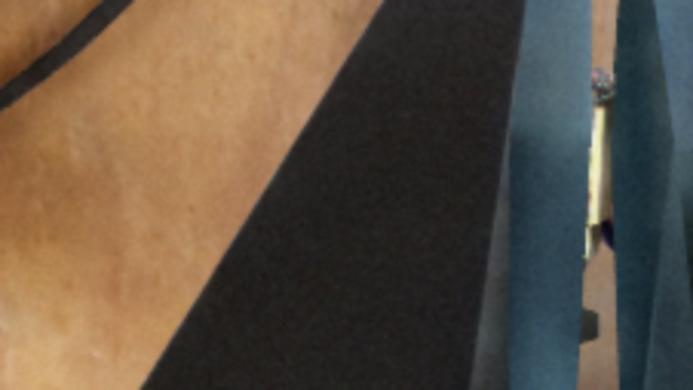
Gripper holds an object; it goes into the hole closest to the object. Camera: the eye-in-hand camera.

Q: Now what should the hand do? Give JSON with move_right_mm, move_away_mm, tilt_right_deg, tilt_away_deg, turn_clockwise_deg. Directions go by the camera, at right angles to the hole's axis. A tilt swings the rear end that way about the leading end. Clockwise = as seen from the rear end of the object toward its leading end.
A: {"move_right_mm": -1.6, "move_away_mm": -5.9, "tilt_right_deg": 0, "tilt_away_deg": 26, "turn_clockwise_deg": 0}
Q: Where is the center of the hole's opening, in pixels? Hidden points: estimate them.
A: (567, 323)
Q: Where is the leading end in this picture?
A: (585, 263)
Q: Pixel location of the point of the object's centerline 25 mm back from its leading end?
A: (594, 107)
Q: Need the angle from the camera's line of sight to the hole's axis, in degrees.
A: 54 degrees
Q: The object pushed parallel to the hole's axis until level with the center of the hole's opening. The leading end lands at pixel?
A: (584, 290)
